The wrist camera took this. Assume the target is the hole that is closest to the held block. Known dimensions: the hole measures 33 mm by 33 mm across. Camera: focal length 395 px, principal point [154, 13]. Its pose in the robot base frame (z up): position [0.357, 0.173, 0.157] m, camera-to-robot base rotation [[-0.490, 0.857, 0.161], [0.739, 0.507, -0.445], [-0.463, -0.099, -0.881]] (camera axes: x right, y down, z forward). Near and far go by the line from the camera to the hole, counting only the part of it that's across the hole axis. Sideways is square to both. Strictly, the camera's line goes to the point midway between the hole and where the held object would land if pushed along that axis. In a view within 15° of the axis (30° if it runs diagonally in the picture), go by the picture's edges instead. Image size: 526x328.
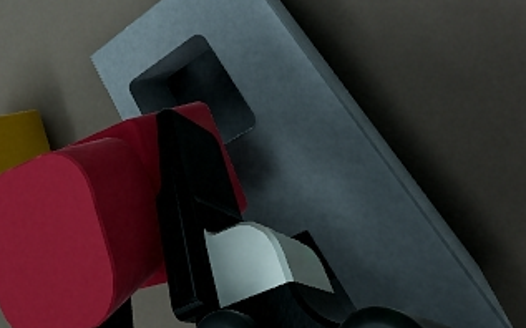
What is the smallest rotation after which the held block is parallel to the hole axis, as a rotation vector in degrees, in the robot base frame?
[-1, 0, 0]
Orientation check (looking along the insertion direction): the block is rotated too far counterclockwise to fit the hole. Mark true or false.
False
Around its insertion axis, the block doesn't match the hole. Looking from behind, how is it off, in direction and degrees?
Clockwise by 9°
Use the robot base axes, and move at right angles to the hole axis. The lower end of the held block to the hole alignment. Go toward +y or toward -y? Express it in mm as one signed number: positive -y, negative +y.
11.6
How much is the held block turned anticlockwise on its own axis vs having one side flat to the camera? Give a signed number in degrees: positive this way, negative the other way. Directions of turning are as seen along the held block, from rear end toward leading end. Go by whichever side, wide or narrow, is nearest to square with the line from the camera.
-7
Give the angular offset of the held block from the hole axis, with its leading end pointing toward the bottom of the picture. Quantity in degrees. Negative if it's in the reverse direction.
1
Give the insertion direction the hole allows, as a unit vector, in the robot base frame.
[0.00, 0.00, -1.00]
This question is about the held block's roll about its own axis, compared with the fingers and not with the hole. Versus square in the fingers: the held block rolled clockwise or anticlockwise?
Clockwise
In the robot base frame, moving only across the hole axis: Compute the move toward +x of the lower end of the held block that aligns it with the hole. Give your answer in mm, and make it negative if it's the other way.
-13.4
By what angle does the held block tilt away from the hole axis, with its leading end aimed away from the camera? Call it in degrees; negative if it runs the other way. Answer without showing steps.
0
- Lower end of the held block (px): [180, 169]
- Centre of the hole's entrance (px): [187, 102]
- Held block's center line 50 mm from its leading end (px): [61, 234]
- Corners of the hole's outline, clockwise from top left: [125, 84], [200, 30], [260, 123], [173, 174]
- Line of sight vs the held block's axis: 28°
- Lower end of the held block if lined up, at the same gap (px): [172, 105]
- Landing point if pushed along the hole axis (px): [194, 160]
